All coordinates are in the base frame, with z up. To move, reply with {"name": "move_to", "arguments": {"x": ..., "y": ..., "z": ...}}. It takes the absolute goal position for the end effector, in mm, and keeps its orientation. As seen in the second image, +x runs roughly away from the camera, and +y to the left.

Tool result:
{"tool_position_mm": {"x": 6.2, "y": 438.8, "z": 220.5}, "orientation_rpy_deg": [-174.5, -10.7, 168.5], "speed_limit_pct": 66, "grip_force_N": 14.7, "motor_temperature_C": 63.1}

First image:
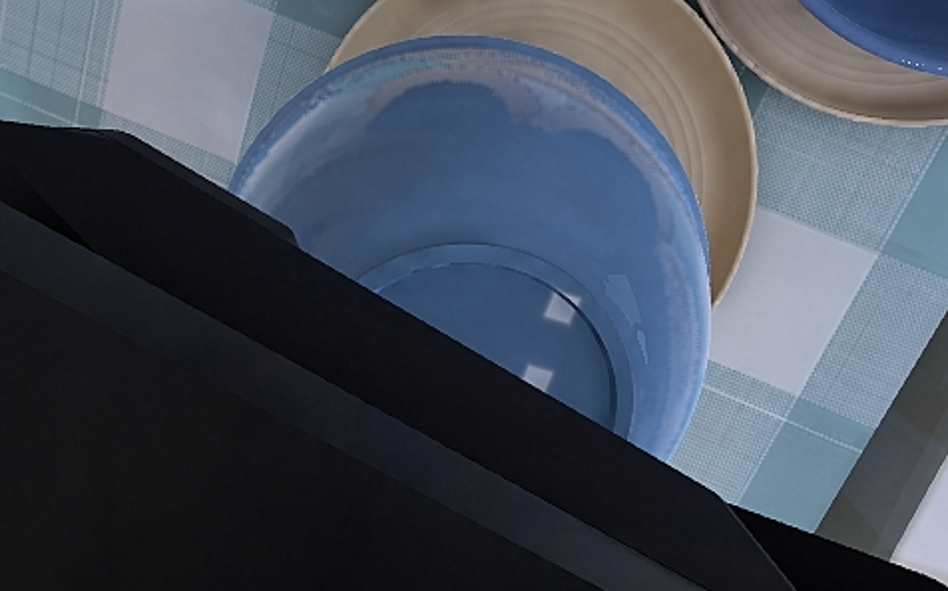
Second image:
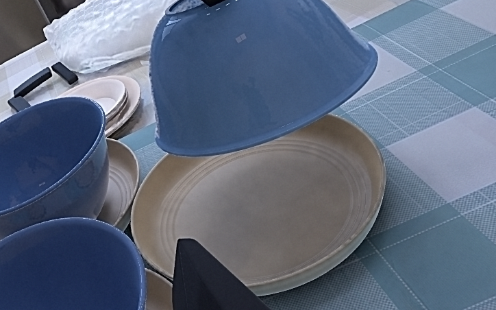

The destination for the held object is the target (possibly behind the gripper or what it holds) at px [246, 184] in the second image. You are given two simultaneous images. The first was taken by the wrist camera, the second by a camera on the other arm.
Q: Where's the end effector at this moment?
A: {"x": 6.2, "y": 438.8, "z": 220.5}
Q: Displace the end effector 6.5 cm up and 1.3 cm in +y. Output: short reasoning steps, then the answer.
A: Now at {"x": 6.2, "y": 438.8, "z": 220.5}
Move by {"x": 0.0, "y": 13.0, "z": 65.0}
x: 6.2 + 0.0 = 6.2
y: 438.8 + 13.0 = 451.8
z: 220.5 + 65.0 = 285.5
Answer: {"name": "move_to", "arguments": {"x": 6.2, "y": 451.8, "z": 285.5}}
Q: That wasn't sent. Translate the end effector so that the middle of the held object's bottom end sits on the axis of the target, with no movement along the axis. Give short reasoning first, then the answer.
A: Now at {"x": 6.2, "y": 438.8, "z": 220.5}
Move by {"x": -2.6, "y": 36.2, "z": 0.0}
x: 6.2 - 2.6 = 3.6
y: 438.8 + 36.2 = 475.0
z: 220.5 + 0.0 = 220.5
Answer: {"name": "move_to", "arguments": {"x": 3.6, "y": 475.0, "z": 220.5}}
